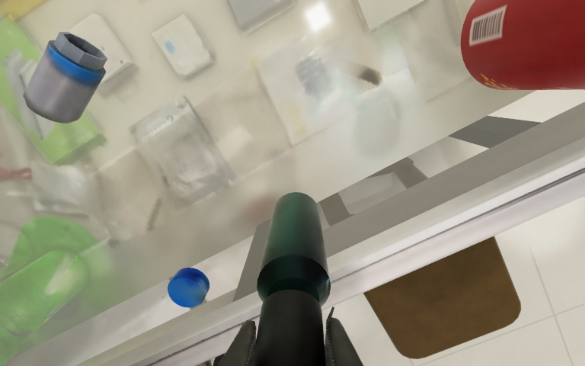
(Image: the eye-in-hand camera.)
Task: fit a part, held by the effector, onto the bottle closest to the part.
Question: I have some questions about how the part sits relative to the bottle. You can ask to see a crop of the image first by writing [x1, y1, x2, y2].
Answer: [210, 206, 370, 366]
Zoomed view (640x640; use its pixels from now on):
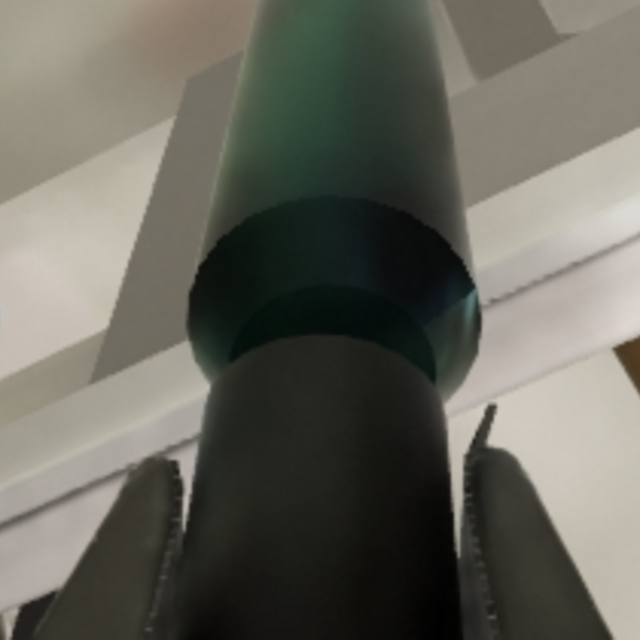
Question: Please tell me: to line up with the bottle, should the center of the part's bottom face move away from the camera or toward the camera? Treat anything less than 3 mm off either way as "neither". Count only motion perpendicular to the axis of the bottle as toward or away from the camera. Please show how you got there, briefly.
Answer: Leading end at [324, 424], bottle at [331, 373]
Gap along the axis ≈ 5.8 mm
Pushed straight on, it lands at [326, 377]
Its miss has a component of 4.3 px away from the camera
Scale that way ≈ 9.11 px/mm
Offset = 4.3 / 9.11 = 0.5 mm
So: neither
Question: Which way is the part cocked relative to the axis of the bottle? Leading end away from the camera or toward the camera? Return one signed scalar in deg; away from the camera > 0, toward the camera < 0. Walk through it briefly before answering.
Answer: Leading end at [324, 424]
10 mm back along its center line: [320, 531]
If it were straight, that would be at [320, 518]
The difference has a component of 14.0 px away from the camera
At about 10.09 px/mm, that's 14.0 / 10.09 = 1.4 mm
Its rear end leans asin(1.4 / 10) = 8° that way, so its leading end points toward the camera
So: -8
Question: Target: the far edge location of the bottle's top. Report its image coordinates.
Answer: [328, 463]
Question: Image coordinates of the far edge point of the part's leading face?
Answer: [321, 506]
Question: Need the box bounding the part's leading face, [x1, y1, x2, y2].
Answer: [203, 334, 446, 506]
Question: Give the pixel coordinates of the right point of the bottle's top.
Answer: [444, 378]
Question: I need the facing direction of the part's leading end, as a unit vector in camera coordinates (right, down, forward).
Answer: [0.03, -0.43, 0.90]
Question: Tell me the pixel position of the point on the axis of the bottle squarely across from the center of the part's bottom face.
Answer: [330, 419]
